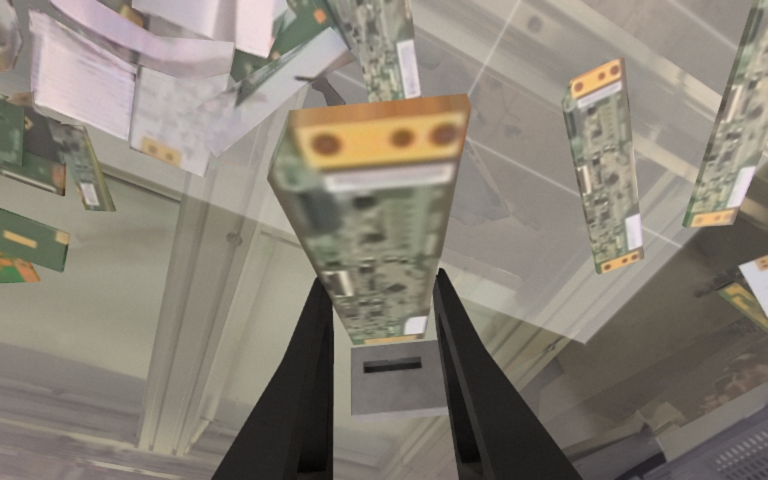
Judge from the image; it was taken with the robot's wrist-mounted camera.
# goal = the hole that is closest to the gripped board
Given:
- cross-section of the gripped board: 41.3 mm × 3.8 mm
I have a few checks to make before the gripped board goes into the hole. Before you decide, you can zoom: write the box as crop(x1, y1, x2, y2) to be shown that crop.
crop(270, 100, 630, 460)
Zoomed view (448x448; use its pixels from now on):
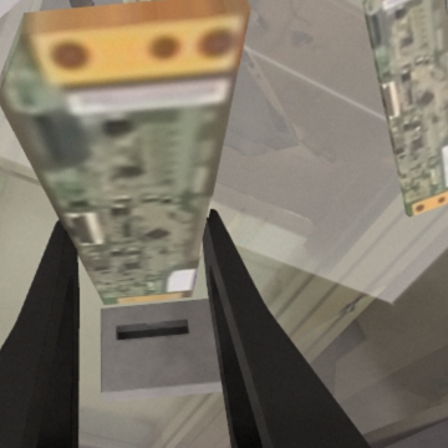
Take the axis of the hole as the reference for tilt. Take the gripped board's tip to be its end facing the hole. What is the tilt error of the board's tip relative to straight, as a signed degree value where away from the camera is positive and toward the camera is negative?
+8°
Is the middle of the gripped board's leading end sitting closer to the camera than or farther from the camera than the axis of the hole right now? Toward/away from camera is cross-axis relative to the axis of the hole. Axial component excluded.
Closer
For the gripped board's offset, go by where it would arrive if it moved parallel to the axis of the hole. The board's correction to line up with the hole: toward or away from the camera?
Away
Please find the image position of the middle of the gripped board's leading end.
(147, 297)
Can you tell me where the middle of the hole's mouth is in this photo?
(152, 329)
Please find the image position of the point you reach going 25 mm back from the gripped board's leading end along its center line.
(145, 282)
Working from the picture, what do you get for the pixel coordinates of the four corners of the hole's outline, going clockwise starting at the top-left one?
(115, 325), (187, 319), (189, 333), (116, 340)
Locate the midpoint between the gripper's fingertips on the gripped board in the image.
(137, 221)
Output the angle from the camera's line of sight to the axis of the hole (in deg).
17
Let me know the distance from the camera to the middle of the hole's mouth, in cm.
28.3 cm
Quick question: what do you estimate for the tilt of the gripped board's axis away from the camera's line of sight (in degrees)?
14
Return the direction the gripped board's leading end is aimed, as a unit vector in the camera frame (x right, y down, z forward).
[0.05, 0.50, 0.86]
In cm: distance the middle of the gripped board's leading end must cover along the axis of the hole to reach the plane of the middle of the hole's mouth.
8.21 cm
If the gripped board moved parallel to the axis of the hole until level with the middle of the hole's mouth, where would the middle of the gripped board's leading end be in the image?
(155, 346)
